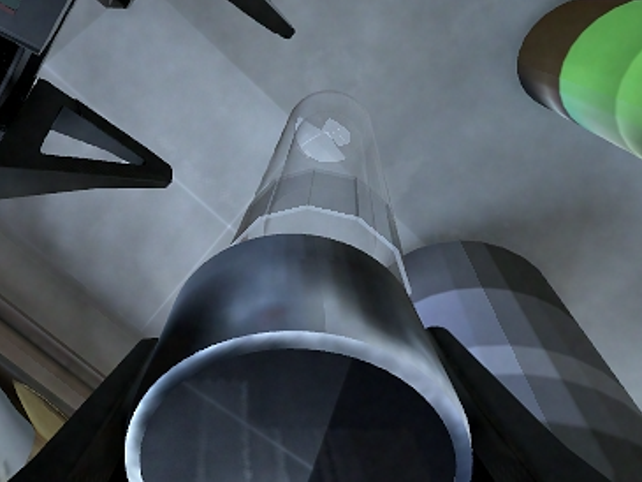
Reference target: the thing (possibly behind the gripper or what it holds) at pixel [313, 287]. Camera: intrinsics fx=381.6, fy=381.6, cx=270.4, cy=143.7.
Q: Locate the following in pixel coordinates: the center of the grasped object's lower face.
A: (292, 346)
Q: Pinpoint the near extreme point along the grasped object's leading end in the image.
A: (304, 233)
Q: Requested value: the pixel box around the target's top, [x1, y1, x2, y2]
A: [224, 207, 408, 355]
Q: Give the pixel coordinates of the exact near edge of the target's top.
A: (324, 207)
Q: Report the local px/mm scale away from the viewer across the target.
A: 2.5
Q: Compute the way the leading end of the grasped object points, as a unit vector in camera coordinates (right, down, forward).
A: [0.04, -0.27, 0.96]
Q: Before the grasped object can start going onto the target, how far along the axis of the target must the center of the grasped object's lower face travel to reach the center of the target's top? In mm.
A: 24.9 mm
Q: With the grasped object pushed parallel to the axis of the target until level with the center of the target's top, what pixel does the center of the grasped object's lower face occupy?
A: (302, 281)
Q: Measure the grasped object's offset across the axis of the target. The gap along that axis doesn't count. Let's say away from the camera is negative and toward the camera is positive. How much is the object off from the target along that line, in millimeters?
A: +1.4 mm
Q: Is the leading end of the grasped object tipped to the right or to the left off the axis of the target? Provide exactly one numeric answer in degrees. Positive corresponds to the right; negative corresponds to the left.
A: -8
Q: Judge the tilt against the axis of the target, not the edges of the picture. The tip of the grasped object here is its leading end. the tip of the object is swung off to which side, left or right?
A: left
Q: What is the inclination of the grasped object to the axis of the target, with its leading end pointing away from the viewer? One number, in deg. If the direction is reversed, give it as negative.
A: 6
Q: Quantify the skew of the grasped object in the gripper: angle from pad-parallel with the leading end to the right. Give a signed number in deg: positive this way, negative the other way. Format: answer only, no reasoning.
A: 1
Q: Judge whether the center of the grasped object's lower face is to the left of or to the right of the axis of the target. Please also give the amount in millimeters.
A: Left, 3.8 mm
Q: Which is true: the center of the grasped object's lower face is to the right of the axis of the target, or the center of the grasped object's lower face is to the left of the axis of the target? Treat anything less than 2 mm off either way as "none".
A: Left
